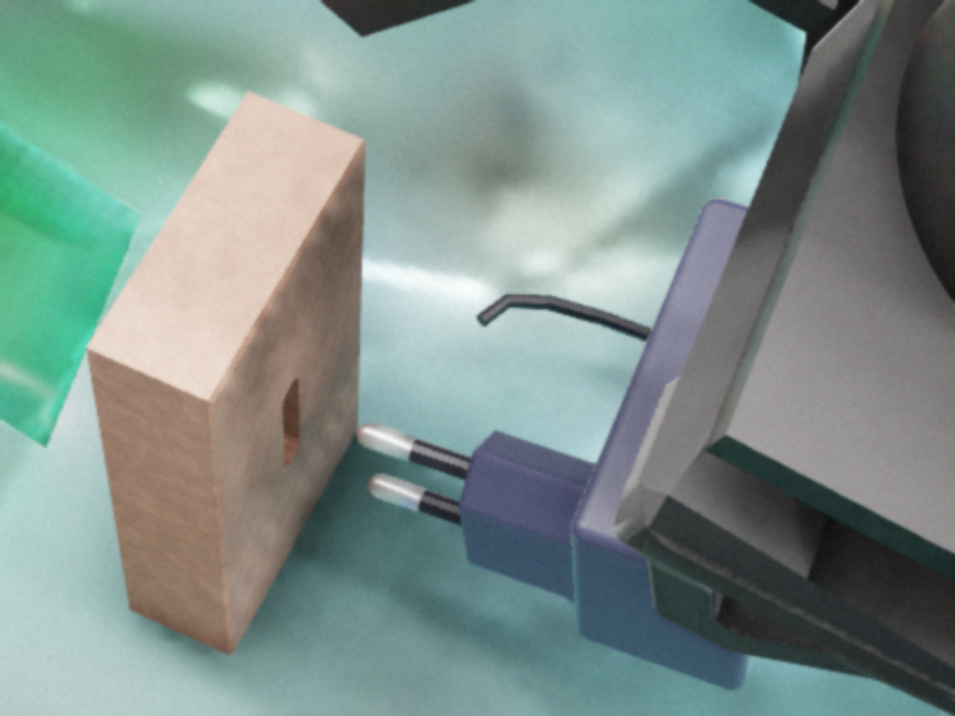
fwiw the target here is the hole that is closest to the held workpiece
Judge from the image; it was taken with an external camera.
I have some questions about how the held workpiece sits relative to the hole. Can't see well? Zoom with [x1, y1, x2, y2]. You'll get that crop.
[250, 210, 730, 690]
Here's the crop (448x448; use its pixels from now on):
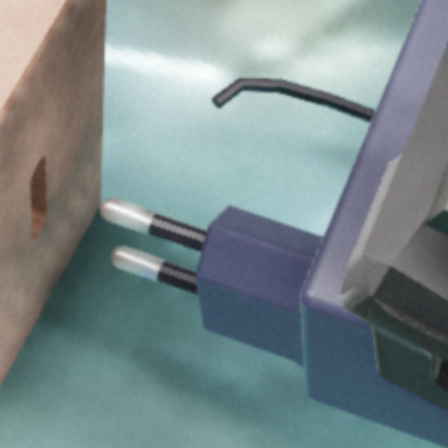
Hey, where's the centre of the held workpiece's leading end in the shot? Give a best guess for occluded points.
(106, 230)
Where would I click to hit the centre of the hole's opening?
(38, 199)
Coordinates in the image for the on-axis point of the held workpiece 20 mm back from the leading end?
(219, 269)
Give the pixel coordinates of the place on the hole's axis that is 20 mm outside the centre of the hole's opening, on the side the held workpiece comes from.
(149, 248)
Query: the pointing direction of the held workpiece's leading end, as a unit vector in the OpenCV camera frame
[-0.93, -0.31, 0.21]
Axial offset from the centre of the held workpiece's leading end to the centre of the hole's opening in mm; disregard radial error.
11.5 mm
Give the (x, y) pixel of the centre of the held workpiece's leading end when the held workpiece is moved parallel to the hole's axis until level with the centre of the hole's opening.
(43, 202)
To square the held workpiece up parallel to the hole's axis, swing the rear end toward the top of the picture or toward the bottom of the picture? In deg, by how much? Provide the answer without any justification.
4° down
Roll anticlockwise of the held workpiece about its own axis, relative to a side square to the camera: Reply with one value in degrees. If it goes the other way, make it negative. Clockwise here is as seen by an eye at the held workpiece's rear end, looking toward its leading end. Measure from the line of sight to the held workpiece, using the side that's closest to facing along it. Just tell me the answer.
-21
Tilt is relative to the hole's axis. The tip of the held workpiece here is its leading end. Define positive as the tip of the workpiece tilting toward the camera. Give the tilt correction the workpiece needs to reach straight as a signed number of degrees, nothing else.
3
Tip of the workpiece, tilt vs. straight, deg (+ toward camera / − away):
-3°
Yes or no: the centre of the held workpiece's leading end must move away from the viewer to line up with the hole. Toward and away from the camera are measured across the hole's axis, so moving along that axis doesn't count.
No
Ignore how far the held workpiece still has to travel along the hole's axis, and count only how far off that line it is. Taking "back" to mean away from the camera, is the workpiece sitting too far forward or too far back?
too far back
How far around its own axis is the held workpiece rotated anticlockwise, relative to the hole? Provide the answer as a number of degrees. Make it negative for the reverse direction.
5
